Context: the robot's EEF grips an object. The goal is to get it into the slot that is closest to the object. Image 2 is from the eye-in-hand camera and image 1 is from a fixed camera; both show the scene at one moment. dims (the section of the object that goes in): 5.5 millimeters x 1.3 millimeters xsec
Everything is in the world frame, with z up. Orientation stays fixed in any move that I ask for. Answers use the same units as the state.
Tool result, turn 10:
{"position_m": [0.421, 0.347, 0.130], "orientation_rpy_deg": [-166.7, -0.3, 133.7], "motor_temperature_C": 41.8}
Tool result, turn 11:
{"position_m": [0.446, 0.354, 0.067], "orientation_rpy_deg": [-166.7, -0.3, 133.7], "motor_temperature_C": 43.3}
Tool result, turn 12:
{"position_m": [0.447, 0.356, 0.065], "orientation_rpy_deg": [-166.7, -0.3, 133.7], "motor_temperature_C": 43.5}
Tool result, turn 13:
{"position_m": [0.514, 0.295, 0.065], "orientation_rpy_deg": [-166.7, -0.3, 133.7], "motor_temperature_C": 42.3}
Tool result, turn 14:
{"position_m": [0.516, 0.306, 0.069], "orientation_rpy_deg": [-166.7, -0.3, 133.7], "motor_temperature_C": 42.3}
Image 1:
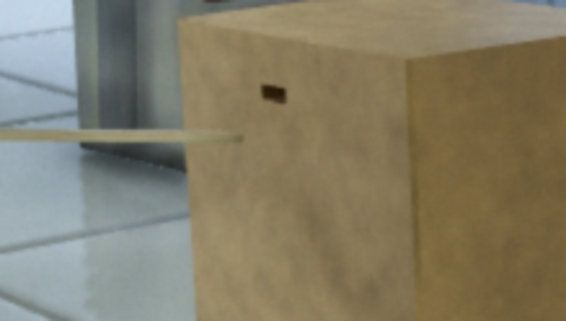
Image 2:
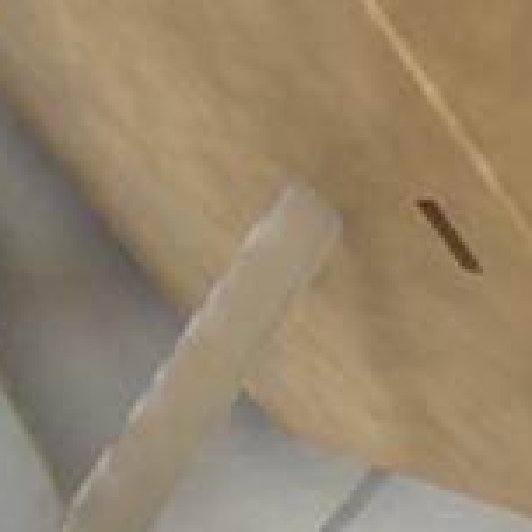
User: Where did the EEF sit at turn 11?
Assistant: [0.446, 0.354, 0.067]
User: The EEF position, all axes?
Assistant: [0.516, 0.306, 0.069]
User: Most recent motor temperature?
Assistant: 42.3 C
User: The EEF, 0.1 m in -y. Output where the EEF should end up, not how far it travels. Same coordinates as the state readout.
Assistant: [0.516, 0.206, 0.069]
